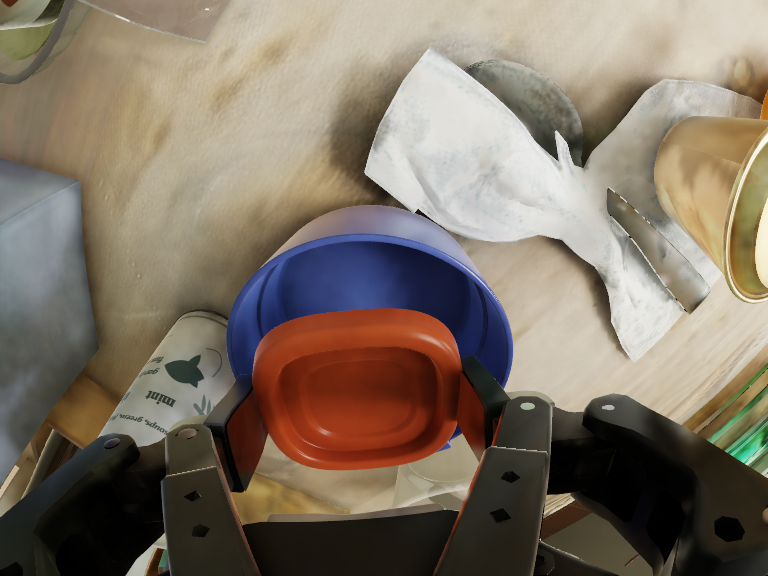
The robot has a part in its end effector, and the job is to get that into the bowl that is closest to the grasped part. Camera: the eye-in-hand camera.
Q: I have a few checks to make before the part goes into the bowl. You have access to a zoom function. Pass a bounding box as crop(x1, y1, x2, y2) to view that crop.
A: crop(140, 106, 610, 576)
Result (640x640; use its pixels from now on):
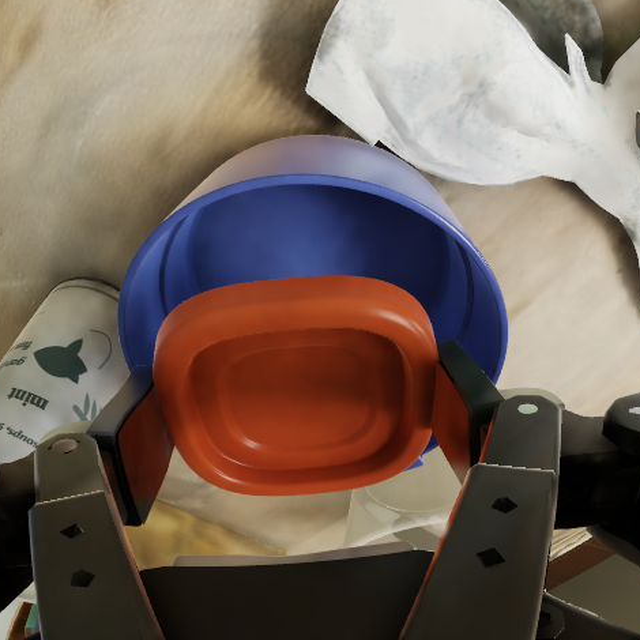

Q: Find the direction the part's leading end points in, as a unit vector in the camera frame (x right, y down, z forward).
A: [-0.08, -0.49, 0.87]

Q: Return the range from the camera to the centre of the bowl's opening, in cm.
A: 14.0 cm

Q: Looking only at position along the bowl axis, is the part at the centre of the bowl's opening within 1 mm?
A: no

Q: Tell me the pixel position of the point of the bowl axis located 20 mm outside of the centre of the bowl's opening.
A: (304, 420)

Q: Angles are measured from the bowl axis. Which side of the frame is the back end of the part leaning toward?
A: Right

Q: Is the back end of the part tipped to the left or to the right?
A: right

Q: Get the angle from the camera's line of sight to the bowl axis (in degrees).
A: 43

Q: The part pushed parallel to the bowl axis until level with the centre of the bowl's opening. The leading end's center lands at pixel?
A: (302, 361)

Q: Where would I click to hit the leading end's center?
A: (299, 392)

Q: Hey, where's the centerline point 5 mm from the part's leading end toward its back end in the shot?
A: (299, 406)

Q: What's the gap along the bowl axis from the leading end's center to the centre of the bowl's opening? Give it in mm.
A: 11.3 mm
